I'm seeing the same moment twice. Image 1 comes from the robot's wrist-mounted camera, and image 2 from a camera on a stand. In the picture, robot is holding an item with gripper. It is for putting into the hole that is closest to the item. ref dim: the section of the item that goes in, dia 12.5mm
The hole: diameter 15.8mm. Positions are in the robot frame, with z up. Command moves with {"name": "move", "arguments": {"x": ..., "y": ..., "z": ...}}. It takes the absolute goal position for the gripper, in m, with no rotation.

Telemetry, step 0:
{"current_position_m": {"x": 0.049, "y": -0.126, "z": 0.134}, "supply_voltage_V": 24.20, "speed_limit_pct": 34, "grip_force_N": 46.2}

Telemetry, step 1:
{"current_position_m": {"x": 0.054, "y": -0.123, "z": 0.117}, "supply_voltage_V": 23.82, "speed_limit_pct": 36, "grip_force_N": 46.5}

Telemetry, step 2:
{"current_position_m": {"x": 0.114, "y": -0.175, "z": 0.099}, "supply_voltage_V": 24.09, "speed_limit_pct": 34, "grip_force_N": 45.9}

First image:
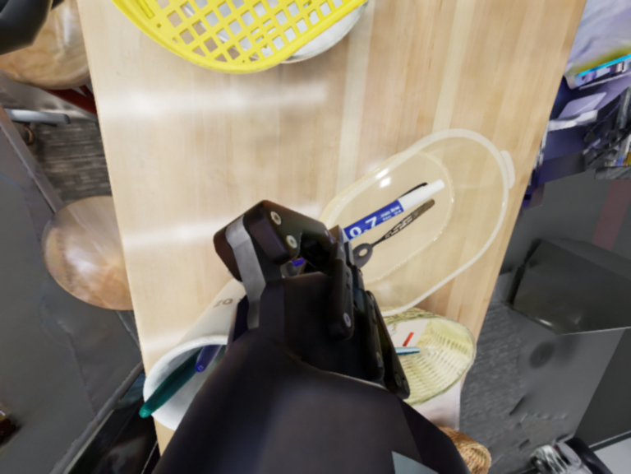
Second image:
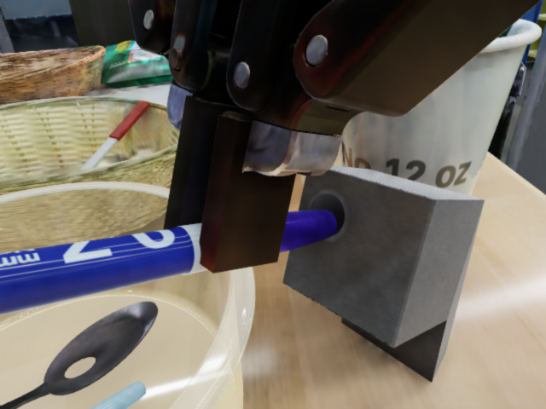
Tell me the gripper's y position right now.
-0.175 m
